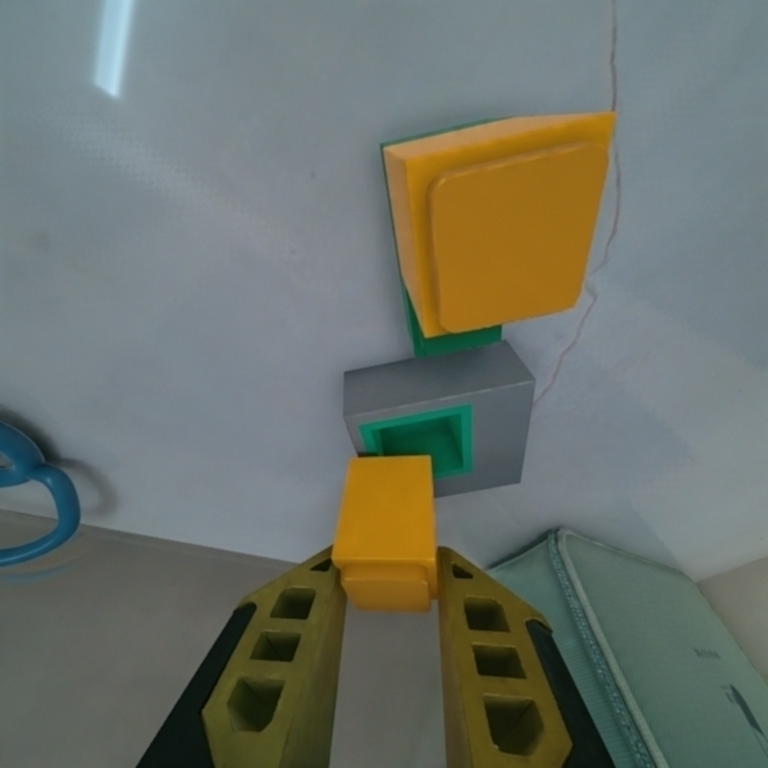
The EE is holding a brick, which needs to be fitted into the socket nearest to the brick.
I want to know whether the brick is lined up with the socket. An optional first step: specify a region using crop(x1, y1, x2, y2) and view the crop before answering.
crop(250, 420, 530, 700)
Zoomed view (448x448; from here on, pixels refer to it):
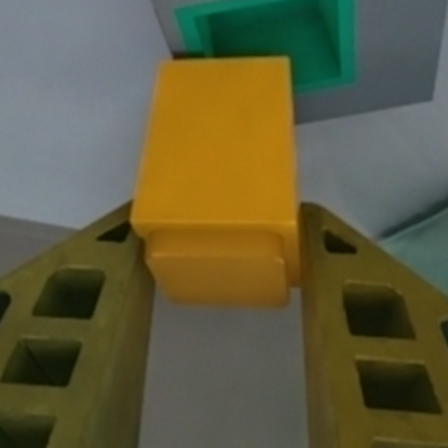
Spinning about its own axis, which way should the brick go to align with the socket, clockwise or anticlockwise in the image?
It should go anticlockwise.
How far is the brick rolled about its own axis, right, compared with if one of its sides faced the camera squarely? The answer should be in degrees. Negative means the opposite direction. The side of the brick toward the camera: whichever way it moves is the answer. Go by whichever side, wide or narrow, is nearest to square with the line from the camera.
-9
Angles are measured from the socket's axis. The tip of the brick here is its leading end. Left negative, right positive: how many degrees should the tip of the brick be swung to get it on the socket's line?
-9°
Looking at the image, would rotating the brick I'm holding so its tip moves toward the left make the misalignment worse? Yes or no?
No
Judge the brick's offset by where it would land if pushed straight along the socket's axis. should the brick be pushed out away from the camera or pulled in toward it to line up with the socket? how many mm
pulled in toward the camera, 8.1 mm
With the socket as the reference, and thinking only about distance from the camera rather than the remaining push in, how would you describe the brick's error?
Further from the camera than the target
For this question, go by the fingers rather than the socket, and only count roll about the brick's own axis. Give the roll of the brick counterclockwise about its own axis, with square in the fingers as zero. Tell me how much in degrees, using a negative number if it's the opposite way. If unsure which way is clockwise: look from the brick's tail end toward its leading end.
+5
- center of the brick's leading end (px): (230, 97)
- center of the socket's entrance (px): (272, 49)
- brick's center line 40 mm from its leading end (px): (221, 265)
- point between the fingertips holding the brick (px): (230, 199)
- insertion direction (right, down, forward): [-0.09, -0.62, 0.78]
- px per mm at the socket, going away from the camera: 2.4
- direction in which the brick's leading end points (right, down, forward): [0.07, -0.62, 0.78]
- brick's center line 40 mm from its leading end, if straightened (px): (252, 265)
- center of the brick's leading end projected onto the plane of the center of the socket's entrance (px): (228, 75)
